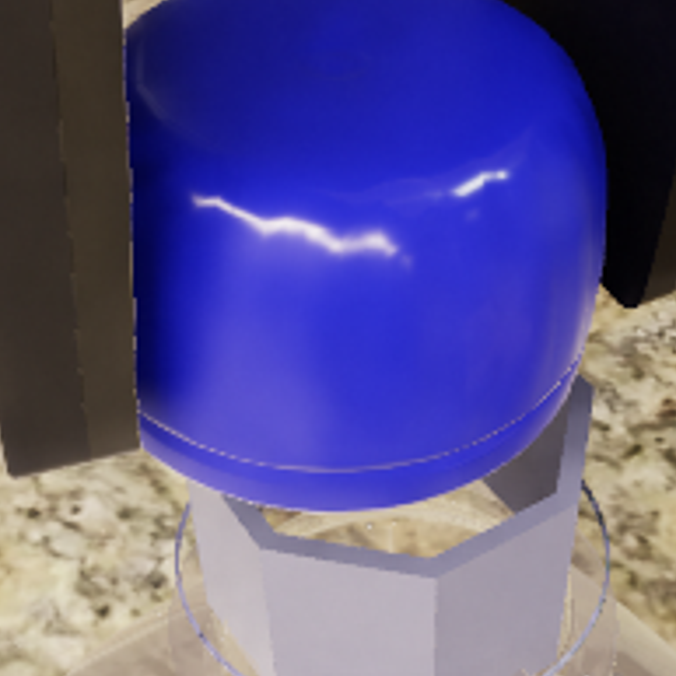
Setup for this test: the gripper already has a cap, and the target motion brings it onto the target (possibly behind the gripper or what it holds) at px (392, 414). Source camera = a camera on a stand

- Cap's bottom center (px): [333, 337]
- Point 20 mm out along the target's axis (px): [393, 147]
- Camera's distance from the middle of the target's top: 8.3 cm
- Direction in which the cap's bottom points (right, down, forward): [-0.07, 0.82, 0.56]
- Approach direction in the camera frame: [-0.04, 0.84, 0.54]
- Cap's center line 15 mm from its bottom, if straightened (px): [327, 137]
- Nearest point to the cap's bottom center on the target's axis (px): [392, 376]
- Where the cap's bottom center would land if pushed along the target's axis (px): [334, 374]

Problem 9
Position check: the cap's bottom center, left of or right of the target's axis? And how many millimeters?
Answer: Left, 3.7 mm

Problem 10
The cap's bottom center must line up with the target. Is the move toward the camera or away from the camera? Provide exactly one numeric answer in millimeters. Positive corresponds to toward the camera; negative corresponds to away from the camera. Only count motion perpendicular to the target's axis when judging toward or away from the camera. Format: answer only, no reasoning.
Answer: 3.8

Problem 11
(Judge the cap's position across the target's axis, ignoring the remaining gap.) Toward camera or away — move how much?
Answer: 3.8 mm toward the camera.

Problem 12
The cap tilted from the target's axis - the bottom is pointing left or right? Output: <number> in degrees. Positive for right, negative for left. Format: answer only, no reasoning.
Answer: -2

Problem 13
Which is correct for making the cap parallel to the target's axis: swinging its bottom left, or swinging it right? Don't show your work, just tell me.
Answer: Right

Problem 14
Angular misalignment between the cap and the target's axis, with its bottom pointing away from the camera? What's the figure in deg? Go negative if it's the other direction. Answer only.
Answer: 2
